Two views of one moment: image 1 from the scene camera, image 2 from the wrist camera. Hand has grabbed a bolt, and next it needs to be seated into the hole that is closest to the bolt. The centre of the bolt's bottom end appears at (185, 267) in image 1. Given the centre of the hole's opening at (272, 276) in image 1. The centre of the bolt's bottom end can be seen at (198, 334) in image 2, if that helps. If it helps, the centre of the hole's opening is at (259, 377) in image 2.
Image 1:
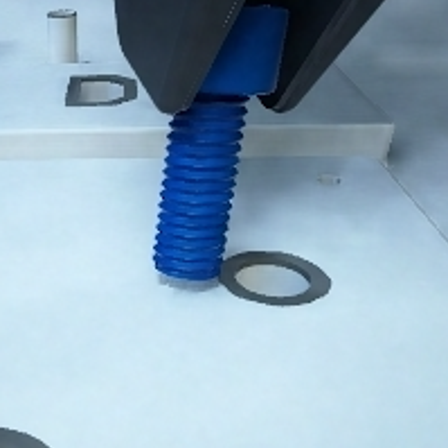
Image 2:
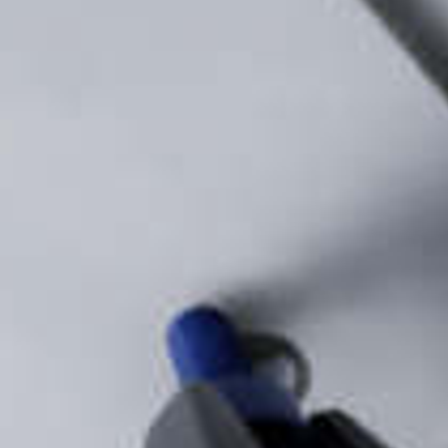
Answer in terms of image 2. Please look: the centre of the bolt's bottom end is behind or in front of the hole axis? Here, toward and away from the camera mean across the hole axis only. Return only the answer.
In front
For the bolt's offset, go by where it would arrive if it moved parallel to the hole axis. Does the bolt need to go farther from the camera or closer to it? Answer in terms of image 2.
Farther from the camera, by 8 mm.
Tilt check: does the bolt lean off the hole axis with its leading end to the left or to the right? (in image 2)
Left
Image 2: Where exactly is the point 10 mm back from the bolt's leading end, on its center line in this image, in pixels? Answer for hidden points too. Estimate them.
(216, 376)
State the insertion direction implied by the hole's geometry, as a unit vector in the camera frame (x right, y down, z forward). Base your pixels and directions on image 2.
[0.08, -0.35, 0.93]
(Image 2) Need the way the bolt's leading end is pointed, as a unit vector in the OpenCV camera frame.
[-0.12, -0.27, 0.96]
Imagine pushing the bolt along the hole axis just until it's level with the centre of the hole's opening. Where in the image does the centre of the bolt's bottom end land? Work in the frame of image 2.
(198, 326)
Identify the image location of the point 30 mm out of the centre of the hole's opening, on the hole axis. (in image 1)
(320, 3)
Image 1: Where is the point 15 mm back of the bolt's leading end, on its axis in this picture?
(204, 138)
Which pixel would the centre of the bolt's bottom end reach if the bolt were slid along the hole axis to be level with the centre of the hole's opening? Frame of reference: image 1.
(184, 280)
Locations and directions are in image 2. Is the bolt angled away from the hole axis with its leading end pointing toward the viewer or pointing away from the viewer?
Away
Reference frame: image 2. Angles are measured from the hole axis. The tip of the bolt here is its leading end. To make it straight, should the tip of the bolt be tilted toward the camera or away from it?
The tip should be tilted 4° toward the camera.
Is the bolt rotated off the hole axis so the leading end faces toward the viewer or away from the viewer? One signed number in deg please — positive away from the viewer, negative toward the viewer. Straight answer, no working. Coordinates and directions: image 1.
-12
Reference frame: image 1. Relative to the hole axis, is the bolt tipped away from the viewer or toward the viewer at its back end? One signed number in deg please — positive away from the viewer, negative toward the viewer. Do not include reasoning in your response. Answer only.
+12
